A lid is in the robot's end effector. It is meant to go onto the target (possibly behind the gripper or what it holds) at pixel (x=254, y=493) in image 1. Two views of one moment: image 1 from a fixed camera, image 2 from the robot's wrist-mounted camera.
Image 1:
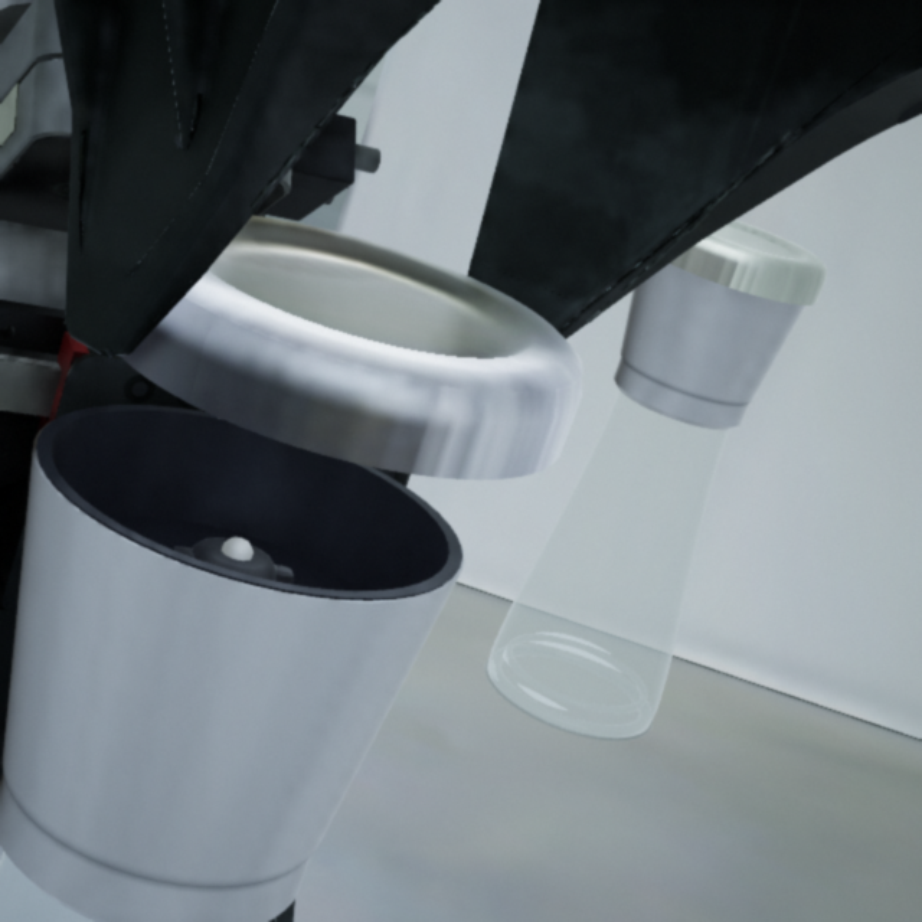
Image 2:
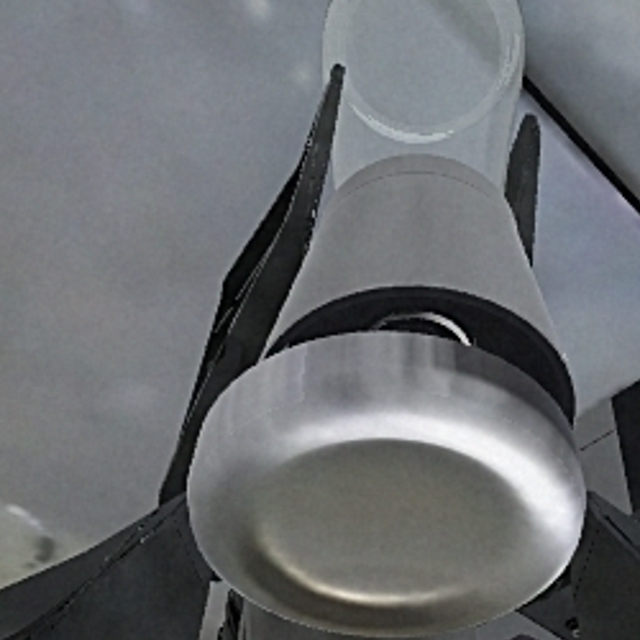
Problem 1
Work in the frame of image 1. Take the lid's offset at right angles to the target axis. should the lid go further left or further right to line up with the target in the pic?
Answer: further left
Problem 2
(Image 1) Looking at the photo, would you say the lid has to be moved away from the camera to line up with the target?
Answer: Yes
